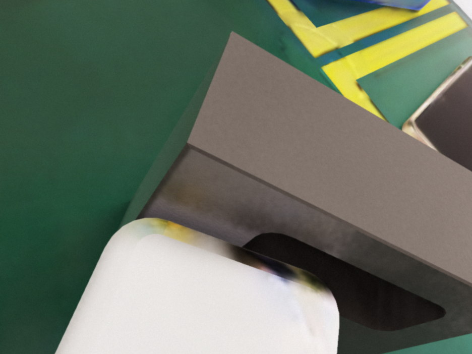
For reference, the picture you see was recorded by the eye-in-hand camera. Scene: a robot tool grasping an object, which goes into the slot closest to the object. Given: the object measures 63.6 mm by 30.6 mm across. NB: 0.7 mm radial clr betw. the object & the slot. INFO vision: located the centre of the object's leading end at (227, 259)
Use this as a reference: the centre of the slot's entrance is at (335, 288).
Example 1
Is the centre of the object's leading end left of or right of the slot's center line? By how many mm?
32.6 mm left
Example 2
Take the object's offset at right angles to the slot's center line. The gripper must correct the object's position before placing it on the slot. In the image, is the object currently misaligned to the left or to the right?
To the left
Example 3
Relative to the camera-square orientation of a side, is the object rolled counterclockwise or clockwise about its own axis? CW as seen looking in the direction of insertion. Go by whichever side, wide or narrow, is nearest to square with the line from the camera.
clockwise
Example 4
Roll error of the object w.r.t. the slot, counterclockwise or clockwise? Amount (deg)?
7.8 degrees counterclockwise
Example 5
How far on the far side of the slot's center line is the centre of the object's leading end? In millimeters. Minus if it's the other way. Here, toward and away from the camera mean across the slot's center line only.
-10.4
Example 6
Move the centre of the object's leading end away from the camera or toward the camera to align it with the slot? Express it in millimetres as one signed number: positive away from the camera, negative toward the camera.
+10.4
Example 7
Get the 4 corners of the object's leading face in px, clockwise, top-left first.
(148, 208), (327, 273), (290, 300), (136, 246)
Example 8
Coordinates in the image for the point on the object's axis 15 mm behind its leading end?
(213, 309)
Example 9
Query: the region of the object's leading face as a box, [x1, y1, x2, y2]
[136, 208, 327, 300]
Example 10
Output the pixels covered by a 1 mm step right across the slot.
3.4
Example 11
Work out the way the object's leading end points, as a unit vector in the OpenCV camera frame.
[0.20, -0.77, 0.61]
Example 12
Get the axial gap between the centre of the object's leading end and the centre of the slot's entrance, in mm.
2.6
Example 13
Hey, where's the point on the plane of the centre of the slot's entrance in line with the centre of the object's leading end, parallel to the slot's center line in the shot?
(229, 251)
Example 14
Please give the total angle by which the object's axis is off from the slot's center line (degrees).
0.3
